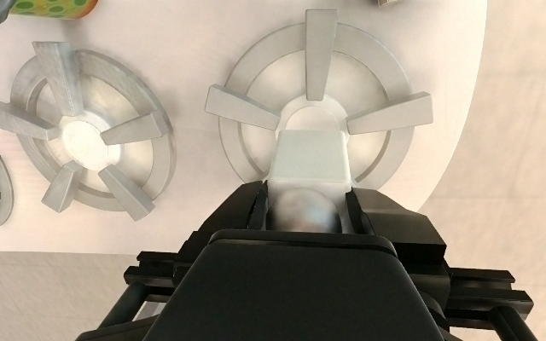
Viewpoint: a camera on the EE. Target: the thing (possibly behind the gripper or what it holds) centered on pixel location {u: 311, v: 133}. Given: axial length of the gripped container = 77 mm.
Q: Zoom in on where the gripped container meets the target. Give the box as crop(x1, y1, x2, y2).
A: crop(170, 40, 390, 260)
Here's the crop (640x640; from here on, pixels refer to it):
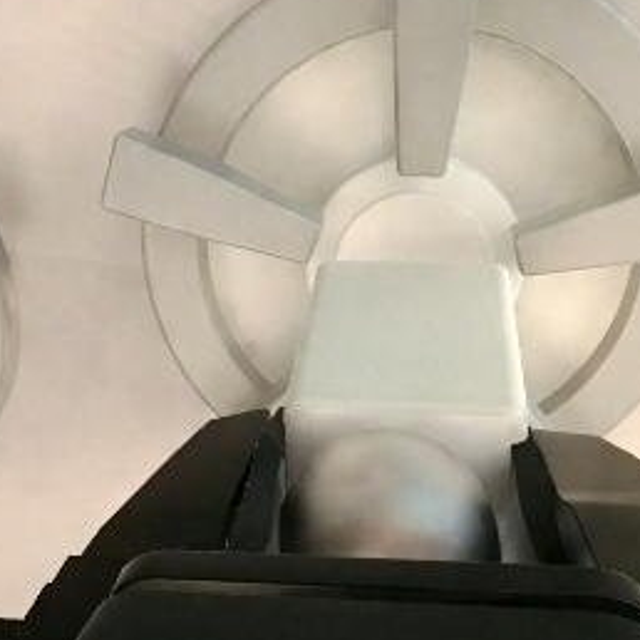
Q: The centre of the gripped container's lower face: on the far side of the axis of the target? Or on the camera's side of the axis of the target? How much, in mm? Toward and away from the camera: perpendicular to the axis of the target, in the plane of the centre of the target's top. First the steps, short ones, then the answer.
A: Leading end at (408,349), target at (412,272)
Gap along the axis ≈ 33.5 mm
Pushed straight on, it lands at (409,292)
Its miss has a component of 19.9 px away from the camera
Scale that way ≈ 4.2 px/mm
Offset = 19.9 / 4.2 = 4.7 mm
Answer: 4.7 mm to the far side
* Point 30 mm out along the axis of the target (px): (411,319)
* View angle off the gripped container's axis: 21°
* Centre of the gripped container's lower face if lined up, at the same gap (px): (411,326)
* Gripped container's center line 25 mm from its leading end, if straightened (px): (406,409)
